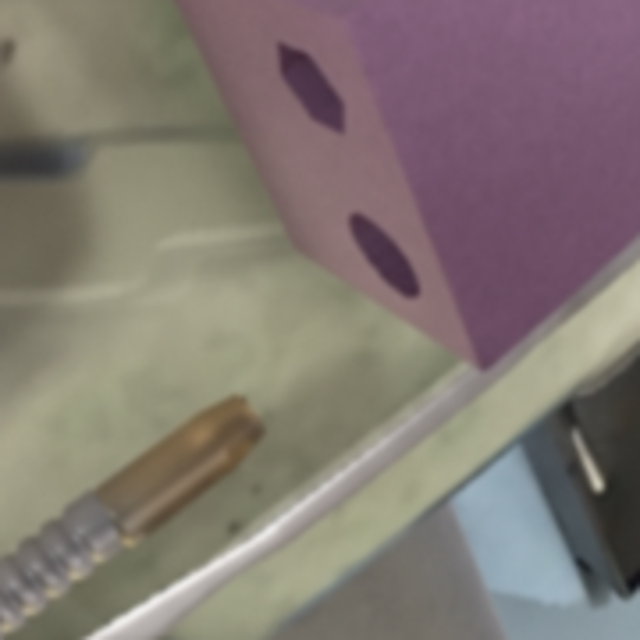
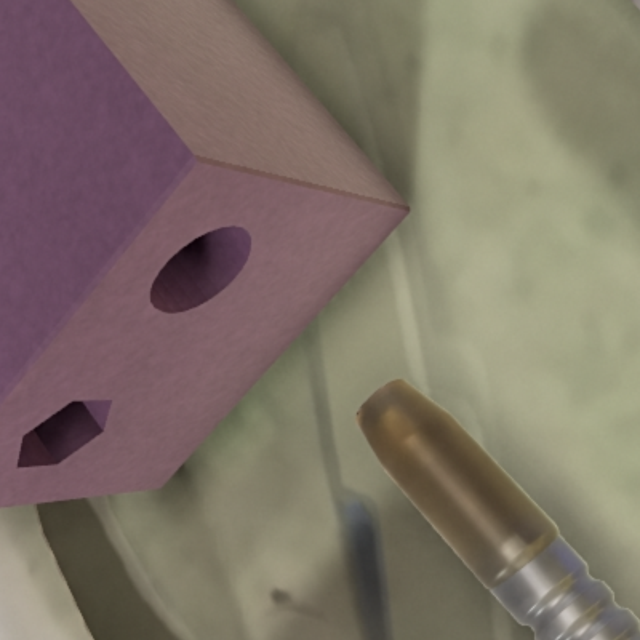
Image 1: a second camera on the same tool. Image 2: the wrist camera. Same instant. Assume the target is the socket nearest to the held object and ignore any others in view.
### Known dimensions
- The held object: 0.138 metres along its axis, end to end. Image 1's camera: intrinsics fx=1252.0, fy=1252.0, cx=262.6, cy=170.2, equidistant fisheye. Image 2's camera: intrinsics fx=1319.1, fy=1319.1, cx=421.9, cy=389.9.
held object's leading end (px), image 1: (253, 411)
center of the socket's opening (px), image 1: (383, 256)
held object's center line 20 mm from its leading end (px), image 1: (113, 520)
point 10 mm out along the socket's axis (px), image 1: (317, 308)
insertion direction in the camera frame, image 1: [0.77, -0.57, 0.28]
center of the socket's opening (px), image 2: (202, 270)
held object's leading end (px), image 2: (377, 398)
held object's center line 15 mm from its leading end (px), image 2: (487, 519)
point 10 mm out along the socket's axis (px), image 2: (260, 345)
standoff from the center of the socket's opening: 22 mm
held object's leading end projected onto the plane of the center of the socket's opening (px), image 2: (240, 226)
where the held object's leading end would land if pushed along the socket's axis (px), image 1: (399, 293)
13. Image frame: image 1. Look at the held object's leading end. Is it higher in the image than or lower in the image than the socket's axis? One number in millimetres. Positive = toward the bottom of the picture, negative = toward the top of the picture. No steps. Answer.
5
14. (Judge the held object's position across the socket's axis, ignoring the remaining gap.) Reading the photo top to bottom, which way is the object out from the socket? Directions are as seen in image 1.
Toward the bottom
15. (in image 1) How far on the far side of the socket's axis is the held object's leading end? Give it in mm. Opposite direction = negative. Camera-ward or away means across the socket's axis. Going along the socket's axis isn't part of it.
4
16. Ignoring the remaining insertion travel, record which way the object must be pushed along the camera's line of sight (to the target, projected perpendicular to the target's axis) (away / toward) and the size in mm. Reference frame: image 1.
Toward, 4 mm
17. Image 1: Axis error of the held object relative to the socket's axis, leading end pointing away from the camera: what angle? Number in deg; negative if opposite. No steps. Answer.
-4
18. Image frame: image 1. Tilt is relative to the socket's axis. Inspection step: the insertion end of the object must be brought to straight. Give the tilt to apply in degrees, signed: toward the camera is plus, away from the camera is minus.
-4°
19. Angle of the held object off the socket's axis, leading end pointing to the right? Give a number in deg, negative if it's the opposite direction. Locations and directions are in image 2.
-4
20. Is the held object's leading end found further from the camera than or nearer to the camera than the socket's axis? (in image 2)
nearer
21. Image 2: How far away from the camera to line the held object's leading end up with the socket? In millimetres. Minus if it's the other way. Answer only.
3
